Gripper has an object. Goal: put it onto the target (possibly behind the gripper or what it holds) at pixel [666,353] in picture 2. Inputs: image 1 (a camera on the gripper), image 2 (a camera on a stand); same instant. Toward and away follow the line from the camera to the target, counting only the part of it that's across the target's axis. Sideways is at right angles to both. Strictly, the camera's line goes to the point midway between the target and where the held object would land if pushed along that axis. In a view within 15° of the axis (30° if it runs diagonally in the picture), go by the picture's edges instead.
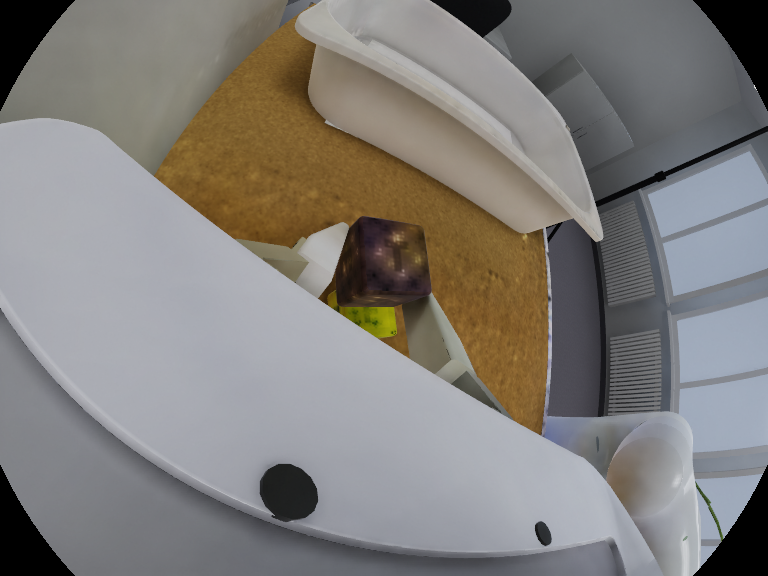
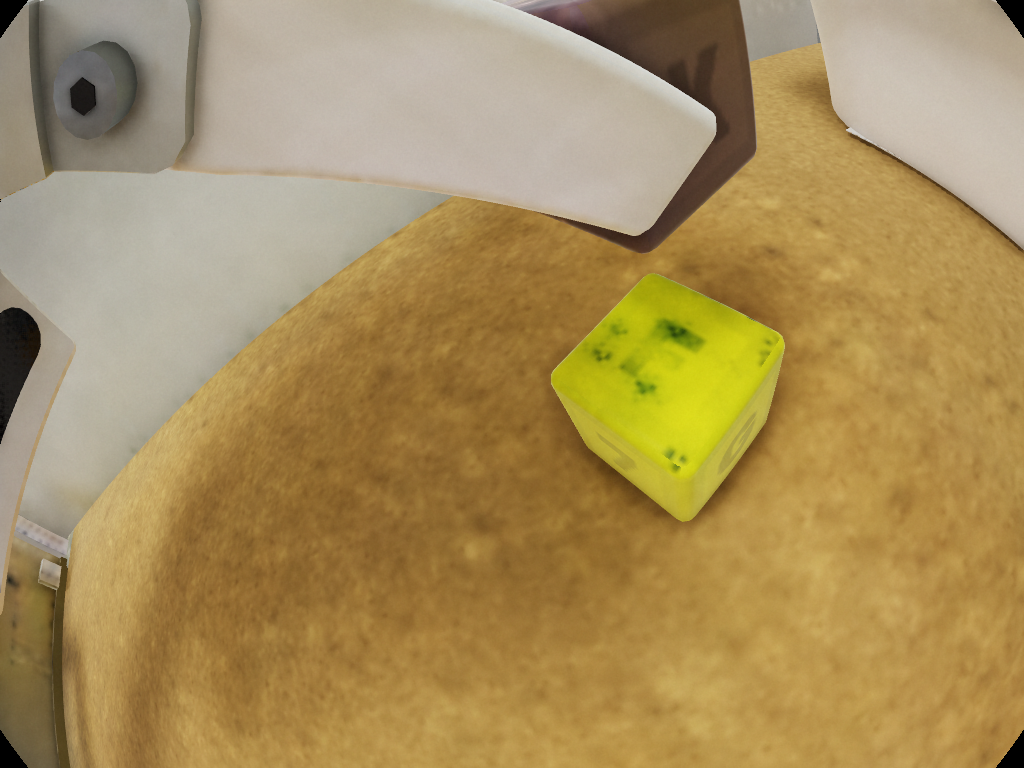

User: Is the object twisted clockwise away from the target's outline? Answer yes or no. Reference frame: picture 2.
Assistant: Yes
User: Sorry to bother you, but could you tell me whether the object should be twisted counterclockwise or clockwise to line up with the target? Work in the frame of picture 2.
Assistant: Counterclockwise
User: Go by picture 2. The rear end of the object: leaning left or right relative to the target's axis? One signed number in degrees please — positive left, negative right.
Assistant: -0.2
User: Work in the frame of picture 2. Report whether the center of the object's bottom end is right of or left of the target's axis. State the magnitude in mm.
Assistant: left, 0.1 mm
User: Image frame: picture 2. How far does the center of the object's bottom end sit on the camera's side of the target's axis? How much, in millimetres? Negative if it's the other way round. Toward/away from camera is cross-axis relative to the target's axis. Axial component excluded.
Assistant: -22.5
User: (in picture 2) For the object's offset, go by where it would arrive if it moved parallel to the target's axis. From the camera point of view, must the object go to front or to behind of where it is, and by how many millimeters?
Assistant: To front, 22.5 mm
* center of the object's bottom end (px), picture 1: (364, 275)
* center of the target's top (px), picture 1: (372, 310)
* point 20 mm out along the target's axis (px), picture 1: (386, 304)
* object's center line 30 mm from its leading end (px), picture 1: (391, 259)
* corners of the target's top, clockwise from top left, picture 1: (344, 283), (391, 283), (398, 334), (349, 339)
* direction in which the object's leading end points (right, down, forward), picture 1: [-0.48, 0.22, 0.85]
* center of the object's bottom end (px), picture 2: (630, 176)
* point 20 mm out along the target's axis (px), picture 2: (654, 280)
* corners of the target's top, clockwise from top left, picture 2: (649, 267), (787, 333), (684, 475), (545, 373)
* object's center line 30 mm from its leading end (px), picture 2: (584, 24)
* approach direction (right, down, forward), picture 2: [0.38, 0.52, 0.77]
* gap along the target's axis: 26.0 mm
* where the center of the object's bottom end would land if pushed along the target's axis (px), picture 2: (652, 273)
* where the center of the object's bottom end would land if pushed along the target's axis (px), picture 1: (347, 286)
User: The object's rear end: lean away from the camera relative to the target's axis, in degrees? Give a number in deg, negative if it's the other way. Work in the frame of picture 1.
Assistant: 0.2
